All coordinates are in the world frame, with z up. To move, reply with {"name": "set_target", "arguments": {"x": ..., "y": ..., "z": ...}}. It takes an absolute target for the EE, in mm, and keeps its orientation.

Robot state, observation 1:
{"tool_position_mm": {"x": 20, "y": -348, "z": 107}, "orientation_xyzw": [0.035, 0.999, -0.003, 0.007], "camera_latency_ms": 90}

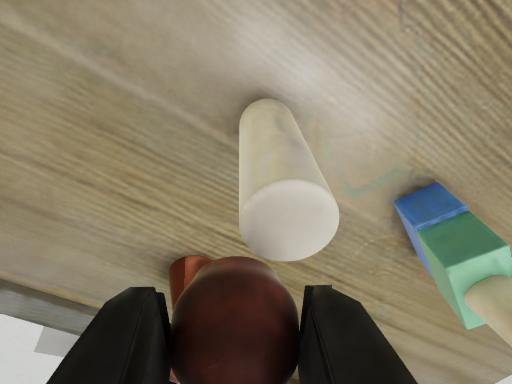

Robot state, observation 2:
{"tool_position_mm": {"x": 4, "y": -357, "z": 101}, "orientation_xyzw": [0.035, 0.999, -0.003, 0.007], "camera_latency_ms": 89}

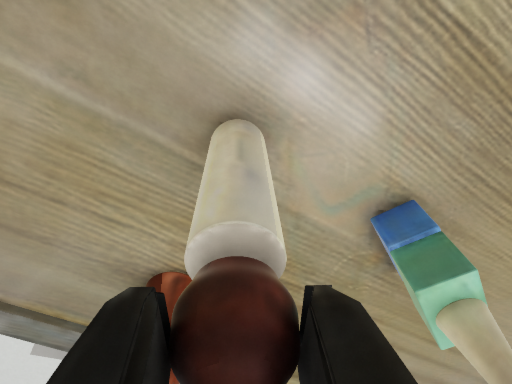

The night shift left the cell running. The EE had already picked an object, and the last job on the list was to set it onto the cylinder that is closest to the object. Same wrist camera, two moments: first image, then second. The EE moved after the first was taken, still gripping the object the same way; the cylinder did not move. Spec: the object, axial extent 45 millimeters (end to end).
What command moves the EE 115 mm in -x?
{"name": "set_target", "arguments": {"x": -111, "y": -357, "z": 101}}

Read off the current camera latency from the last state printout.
89 ms
